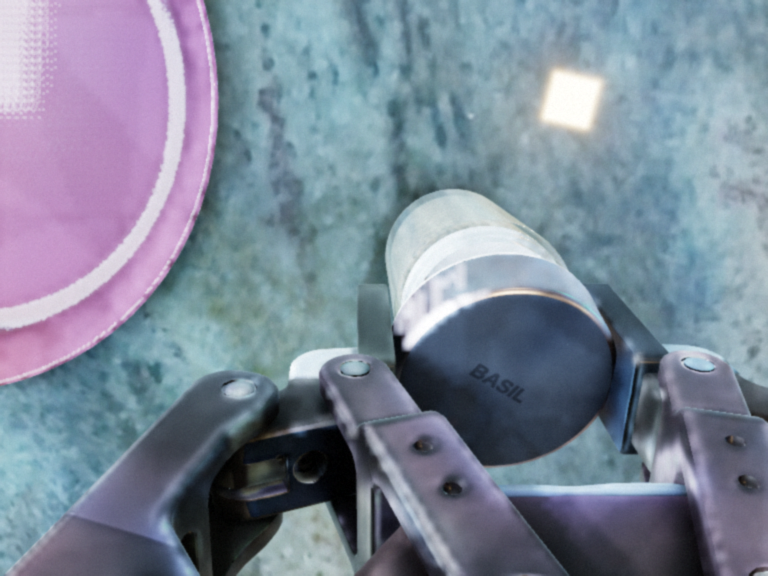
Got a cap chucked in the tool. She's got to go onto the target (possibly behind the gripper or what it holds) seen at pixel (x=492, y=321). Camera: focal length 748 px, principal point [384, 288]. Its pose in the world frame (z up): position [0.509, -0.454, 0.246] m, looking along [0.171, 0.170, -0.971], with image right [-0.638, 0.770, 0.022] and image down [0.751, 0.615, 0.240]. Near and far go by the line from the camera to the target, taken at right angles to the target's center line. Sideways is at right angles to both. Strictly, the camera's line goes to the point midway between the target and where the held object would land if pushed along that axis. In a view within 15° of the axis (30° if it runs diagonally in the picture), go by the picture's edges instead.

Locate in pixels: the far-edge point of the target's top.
[531, 393]
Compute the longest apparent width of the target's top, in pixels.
175 px
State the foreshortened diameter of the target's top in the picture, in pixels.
166 px
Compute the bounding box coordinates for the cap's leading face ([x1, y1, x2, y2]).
[386, 250, 597, 425]
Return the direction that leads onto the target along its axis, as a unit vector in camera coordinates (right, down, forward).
[-0.02, -0.24, 0.97]
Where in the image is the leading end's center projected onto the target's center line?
[503, 341]
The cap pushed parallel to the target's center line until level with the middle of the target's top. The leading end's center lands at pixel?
[482, 324]
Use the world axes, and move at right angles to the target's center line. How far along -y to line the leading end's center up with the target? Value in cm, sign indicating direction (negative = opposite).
-0.12
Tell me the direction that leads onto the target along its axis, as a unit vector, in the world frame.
[0.00, 0.00, -1.00]
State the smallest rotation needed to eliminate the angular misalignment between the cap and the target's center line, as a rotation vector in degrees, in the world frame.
[14, -11, 0]
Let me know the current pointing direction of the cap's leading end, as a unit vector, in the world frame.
[-0.18, -0.24, -0.95]
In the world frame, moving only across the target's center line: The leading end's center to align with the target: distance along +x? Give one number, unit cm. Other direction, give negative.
-0.20
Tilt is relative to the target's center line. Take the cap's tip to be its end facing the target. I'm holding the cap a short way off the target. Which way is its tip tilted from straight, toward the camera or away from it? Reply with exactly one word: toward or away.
toward
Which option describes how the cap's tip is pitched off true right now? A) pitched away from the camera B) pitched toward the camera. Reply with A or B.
B
